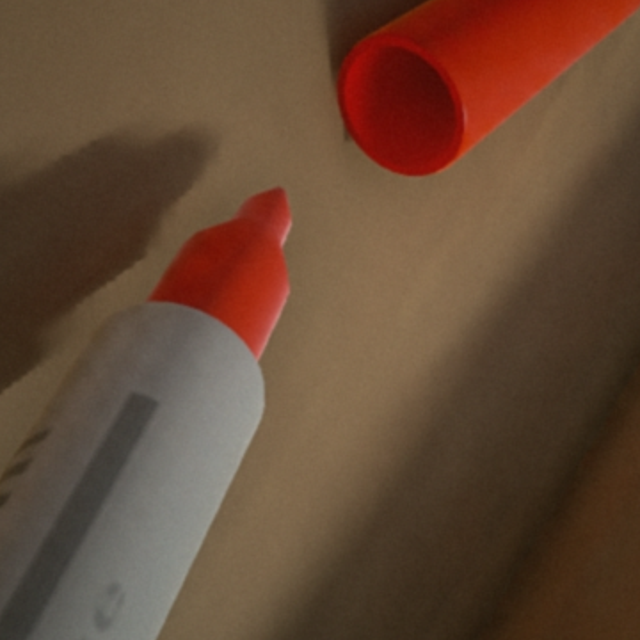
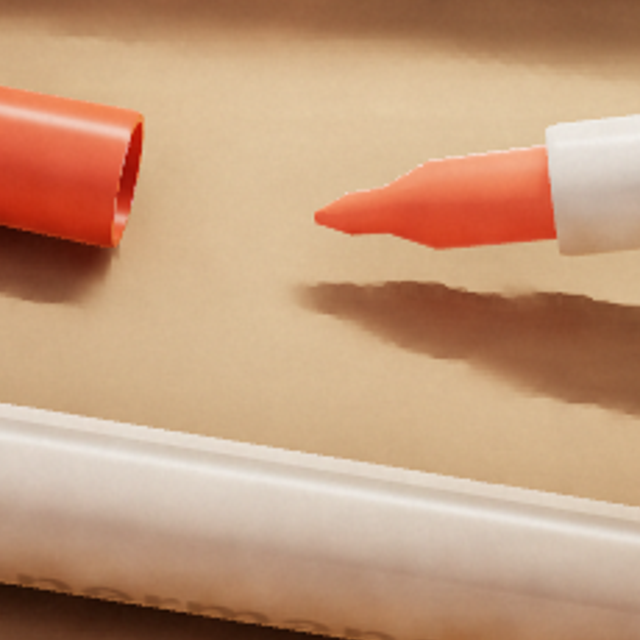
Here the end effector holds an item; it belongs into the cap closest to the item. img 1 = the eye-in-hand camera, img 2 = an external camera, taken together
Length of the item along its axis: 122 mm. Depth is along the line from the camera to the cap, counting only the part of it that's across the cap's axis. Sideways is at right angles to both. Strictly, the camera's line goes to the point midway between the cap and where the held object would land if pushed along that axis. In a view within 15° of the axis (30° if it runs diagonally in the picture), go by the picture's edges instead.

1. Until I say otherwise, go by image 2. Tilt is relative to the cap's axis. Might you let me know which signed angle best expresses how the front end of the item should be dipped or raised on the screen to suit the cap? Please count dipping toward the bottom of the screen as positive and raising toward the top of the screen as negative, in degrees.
-17.4°
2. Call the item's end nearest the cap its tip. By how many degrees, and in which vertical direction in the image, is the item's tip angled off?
17.4° down
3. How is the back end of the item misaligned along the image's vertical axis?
Tilted up
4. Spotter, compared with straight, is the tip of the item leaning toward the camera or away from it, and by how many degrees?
Away from the camera, 2.5°
